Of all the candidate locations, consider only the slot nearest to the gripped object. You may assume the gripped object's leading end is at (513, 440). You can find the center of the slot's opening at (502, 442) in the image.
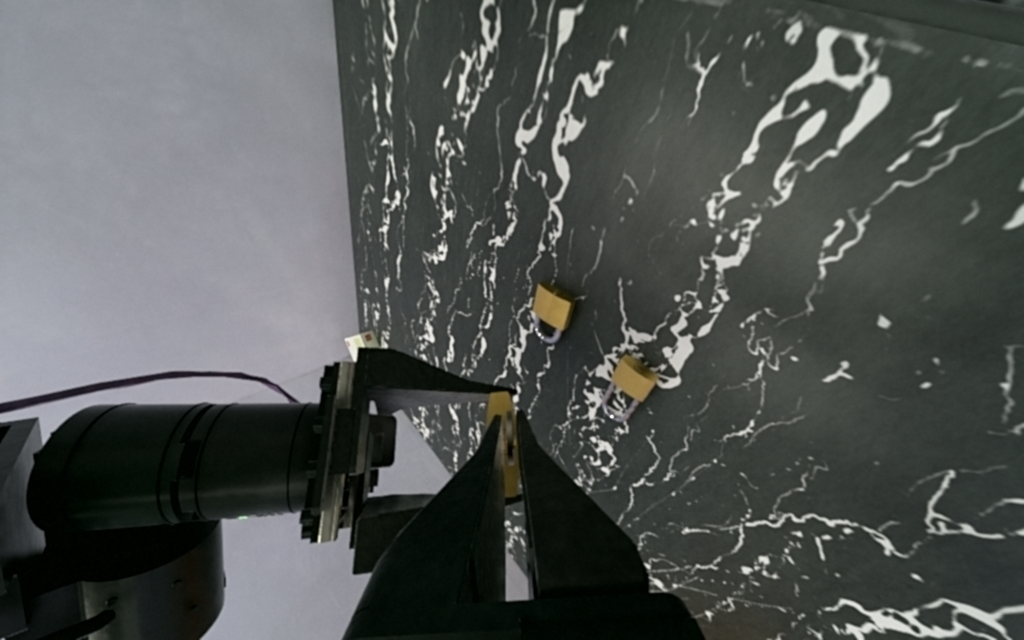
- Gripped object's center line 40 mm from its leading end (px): (509, 437)
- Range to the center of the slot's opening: 17.7 cm
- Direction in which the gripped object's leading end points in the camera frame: [0.04, 0.35, 0.94]
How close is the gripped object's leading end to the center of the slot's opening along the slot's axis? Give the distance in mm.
Can't tell exactly from nearly end-on: roughly 0 to 10 mm. A look from the side would help.
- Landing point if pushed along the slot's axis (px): (514, 441)
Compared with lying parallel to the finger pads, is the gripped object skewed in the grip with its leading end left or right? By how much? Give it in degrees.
Left, 1°
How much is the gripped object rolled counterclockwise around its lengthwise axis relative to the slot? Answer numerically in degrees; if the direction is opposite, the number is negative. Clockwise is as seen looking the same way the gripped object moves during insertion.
-1
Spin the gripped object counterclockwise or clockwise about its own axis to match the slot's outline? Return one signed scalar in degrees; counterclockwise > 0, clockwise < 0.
1
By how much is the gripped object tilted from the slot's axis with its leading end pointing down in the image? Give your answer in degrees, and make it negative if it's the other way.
-1
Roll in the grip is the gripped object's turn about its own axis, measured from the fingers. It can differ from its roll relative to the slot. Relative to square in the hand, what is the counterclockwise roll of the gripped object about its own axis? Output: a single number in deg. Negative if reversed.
1
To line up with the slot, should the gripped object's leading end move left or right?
Left
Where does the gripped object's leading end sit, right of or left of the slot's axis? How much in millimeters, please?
Right, 5 mm
